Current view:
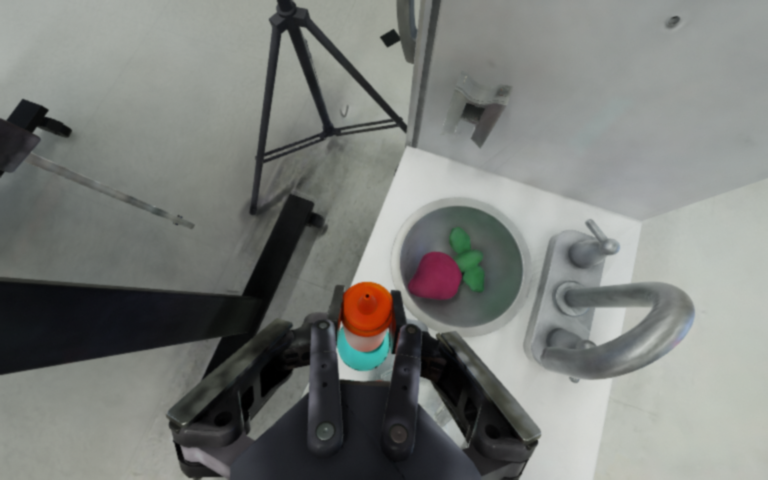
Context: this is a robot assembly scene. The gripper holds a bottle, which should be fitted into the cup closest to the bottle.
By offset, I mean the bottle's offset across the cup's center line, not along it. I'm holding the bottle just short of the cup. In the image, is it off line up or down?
up
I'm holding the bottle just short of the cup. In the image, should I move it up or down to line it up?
down
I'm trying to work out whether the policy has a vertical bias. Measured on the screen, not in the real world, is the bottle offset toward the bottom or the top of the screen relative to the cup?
Top
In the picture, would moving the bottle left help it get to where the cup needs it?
Yes
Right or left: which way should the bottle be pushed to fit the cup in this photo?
It should be pushed to the left.
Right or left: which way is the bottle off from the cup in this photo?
It's off to the right.
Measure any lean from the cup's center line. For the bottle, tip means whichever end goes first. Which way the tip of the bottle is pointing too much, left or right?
It points too much to the left.
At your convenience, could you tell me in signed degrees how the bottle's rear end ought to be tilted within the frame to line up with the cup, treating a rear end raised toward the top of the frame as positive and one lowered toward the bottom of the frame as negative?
-13°
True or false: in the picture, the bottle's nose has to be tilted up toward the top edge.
True
